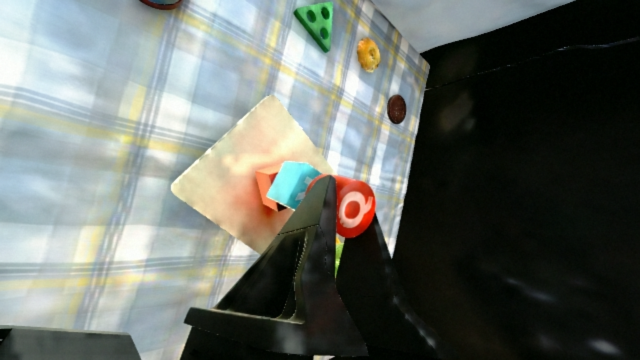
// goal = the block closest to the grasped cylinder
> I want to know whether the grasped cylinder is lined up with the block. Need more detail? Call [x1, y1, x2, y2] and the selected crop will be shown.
[280, 140, 420, 280]
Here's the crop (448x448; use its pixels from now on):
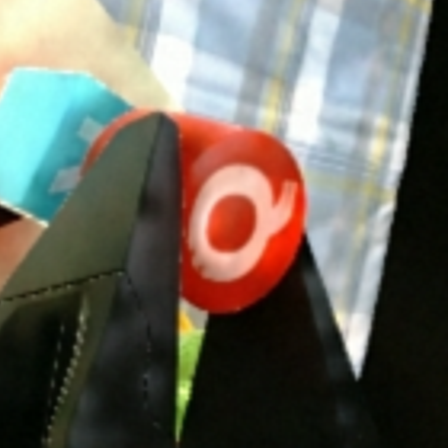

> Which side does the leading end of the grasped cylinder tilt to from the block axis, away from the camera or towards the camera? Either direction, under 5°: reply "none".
none

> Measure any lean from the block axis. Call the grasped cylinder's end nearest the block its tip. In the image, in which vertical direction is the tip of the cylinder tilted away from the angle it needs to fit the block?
Up

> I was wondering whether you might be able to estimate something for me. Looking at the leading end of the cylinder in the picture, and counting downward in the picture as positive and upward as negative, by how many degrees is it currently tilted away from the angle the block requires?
-3°

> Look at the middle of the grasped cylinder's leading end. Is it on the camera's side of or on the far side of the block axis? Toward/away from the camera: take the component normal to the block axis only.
Far side
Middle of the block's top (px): (105, 170)
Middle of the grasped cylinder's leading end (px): (143, 184)
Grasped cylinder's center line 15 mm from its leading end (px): (191, 203)
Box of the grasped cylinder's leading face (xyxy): [75, 107, 203, 260]
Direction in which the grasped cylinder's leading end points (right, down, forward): [-0.55, -0.16, 0.82]
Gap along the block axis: 8.0 mm
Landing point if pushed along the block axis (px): (119, 177)
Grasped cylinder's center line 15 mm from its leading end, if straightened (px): (194, 199)
